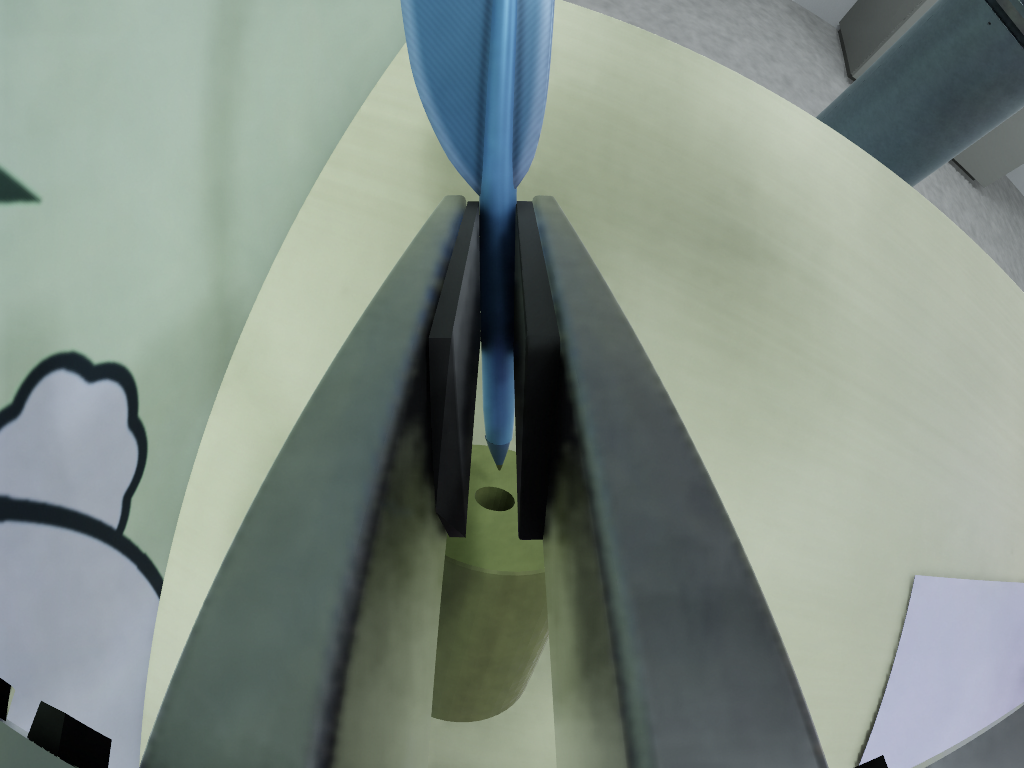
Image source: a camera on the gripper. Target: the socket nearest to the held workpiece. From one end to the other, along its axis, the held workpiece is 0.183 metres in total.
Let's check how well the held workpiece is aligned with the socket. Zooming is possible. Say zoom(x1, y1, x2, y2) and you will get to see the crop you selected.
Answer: zoom(410, 350, 610, 550)
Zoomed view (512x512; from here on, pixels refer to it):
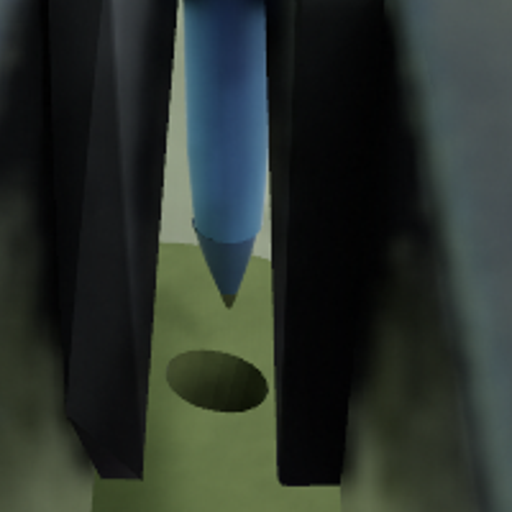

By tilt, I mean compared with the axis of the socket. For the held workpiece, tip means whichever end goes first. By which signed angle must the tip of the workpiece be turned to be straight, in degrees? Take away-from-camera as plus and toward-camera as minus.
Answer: -6°

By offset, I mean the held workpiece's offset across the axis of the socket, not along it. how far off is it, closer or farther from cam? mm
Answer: farther, 4.9 mm

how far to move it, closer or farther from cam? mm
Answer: closer, 4.9 mm
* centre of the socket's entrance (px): [217, 380]
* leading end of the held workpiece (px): [229, 307]
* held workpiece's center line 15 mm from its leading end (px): [225, 163]
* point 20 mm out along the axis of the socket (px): [265, 181]
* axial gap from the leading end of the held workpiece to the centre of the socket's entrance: 4.6 mm
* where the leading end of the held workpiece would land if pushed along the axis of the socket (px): [219, 348]
